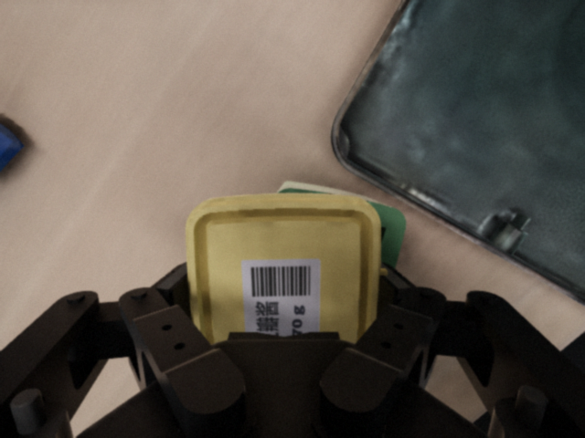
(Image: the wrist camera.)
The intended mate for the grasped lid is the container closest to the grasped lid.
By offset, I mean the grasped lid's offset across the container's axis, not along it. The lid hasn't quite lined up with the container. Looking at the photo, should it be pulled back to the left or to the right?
It should be pulled back to the right.
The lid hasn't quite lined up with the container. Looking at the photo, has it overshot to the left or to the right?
It has overshot to the left.
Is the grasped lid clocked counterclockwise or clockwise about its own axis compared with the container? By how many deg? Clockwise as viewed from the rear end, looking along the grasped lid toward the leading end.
Counterclockwise, 11°
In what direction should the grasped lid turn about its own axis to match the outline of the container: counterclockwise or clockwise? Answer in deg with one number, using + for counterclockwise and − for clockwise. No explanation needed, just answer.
-11
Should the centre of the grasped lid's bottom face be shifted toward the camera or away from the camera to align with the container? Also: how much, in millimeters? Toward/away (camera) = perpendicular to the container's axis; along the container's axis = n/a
Away, 8 mm
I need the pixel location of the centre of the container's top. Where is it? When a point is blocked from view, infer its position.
(324, 275)
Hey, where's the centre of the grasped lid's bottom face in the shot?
(288, 301)
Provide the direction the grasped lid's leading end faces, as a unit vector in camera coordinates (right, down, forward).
[-0.03, -0.27, 0.96]
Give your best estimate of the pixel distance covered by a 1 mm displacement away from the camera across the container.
1.8
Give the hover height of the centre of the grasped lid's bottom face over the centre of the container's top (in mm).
33 mm
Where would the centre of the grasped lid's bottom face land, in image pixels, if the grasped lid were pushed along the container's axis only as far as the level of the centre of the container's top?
(287, 266)
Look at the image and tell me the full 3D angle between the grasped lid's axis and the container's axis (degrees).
1°
